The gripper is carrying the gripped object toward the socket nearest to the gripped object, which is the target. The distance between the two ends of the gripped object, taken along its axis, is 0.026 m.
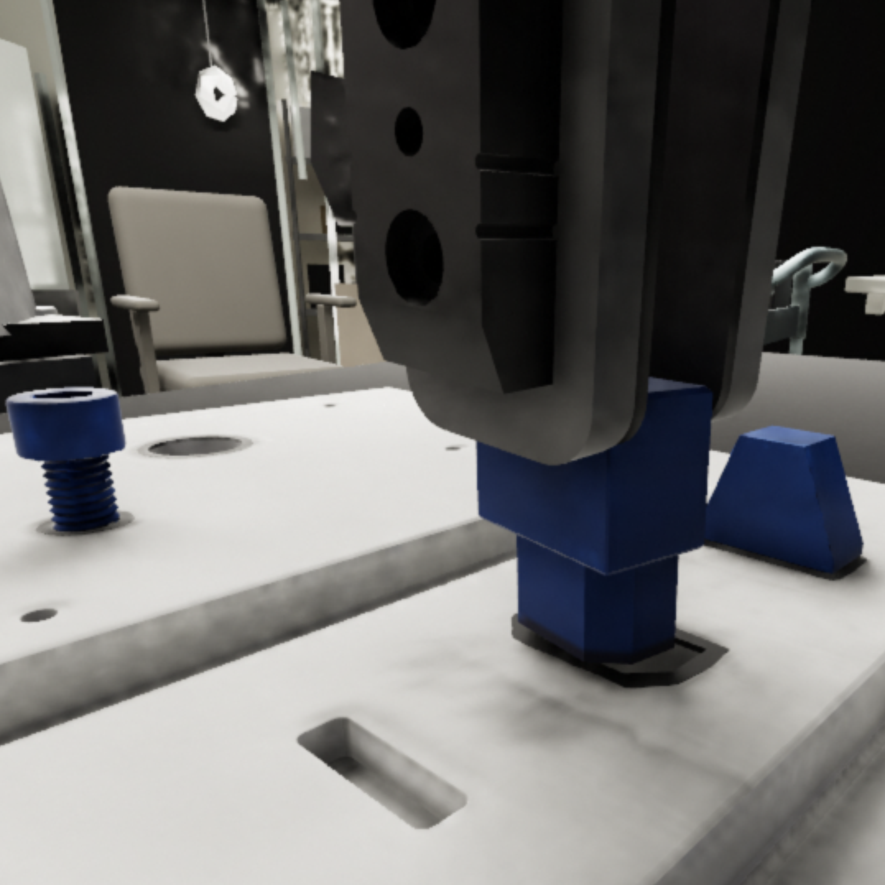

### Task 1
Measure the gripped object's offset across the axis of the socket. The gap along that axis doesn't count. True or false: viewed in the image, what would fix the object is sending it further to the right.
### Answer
True
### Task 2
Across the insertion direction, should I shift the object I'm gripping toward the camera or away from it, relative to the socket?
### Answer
I should shift it away from the camera.
